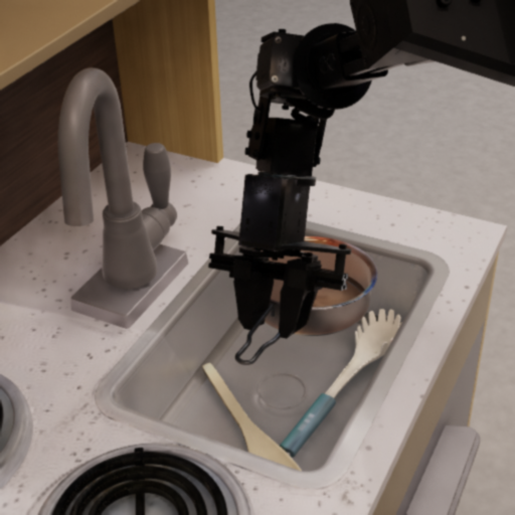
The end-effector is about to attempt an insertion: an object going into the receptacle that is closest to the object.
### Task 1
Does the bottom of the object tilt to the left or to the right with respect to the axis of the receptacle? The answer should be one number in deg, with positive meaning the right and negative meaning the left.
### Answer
-0.5

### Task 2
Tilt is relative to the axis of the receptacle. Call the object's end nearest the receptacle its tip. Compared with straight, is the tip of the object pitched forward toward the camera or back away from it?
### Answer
The tip is pitched forward toward the camera.

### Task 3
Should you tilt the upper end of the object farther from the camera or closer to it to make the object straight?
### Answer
closer

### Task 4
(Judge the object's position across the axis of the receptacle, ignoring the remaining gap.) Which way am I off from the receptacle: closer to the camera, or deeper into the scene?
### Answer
Deeper into the scene.

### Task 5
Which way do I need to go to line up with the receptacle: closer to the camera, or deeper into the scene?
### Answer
Closer to the camera.

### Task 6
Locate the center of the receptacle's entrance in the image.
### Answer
[283, 325]

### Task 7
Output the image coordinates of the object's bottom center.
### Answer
[309, 302]

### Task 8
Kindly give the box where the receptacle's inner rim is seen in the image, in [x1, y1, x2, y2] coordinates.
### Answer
[102, 217, 436, 478]

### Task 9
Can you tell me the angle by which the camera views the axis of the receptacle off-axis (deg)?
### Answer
48.7

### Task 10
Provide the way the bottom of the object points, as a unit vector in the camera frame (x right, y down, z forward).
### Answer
[0.01, 0.85, 0.53]

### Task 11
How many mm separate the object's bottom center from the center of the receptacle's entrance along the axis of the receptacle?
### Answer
12.9 mm

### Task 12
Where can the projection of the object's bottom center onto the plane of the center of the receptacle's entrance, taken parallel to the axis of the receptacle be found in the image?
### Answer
[309, 315]
